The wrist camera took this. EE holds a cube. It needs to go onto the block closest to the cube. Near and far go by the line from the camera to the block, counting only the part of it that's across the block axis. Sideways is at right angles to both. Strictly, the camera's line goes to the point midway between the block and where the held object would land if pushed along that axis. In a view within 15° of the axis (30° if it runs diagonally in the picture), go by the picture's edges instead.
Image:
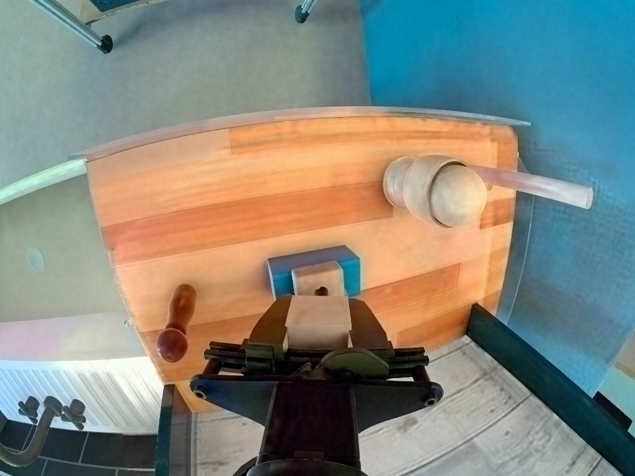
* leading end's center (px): (319, 318)
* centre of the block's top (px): (321, 294)
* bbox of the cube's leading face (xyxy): [292, 295, 347, 339]
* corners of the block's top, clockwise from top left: (295, 278), (343, 268), (345, 308), (300, 318)
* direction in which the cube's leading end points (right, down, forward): [0.04, -0.27, 0.96]
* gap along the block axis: 20 mm
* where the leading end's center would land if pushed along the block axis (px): (310, 300)

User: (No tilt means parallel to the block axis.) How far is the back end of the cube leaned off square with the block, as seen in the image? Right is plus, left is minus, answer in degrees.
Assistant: -15°

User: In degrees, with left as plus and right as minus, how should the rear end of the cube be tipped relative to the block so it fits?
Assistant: -15°

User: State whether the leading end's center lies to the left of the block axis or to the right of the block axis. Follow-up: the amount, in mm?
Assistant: left, 8 mm

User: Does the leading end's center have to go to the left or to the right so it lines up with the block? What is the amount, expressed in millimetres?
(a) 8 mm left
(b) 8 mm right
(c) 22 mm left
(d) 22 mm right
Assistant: b

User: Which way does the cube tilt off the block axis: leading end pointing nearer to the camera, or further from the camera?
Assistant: further

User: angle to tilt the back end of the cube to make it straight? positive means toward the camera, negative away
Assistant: -10°

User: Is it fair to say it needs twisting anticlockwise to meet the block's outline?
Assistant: Yes
